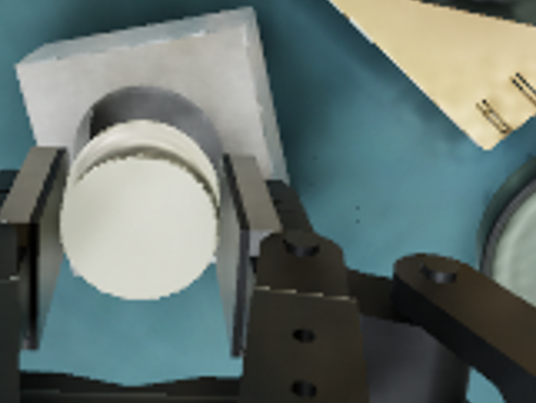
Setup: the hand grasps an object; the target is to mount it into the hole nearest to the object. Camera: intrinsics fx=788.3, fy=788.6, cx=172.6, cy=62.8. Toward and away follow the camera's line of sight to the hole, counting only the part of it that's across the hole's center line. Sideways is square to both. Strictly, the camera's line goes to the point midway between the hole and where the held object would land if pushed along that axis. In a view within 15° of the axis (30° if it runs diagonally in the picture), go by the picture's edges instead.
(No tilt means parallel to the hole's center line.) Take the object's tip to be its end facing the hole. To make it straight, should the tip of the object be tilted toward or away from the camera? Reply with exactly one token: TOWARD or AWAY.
TOWARD
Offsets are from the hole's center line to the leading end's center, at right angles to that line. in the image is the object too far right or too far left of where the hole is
too far right
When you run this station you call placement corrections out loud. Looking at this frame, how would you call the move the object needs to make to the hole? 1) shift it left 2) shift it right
1
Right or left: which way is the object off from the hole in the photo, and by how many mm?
Right, 2.0 mm
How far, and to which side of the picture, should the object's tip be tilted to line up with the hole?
10° to the right
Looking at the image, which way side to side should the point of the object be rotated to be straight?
Right
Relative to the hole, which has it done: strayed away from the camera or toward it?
away
